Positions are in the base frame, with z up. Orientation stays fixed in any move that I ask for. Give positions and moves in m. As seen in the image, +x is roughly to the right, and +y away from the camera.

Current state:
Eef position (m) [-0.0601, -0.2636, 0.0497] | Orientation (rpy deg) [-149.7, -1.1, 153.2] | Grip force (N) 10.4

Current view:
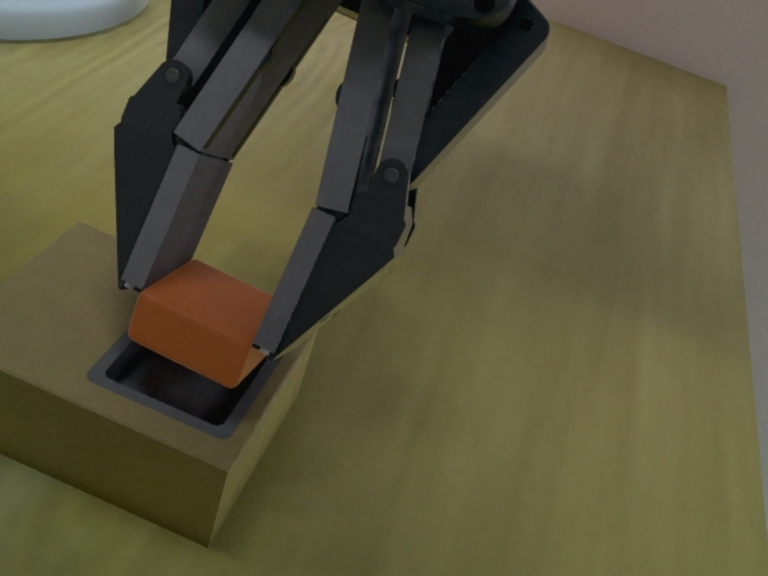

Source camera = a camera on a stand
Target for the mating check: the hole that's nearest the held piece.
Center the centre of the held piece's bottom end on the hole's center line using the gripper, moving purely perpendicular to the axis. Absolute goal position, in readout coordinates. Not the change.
[-0.0624, -0.2637, 0.0497]

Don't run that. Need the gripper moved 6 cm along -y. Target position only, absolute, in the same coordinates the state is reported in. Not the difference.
[-0.0601, -0.3236, 0.0497]
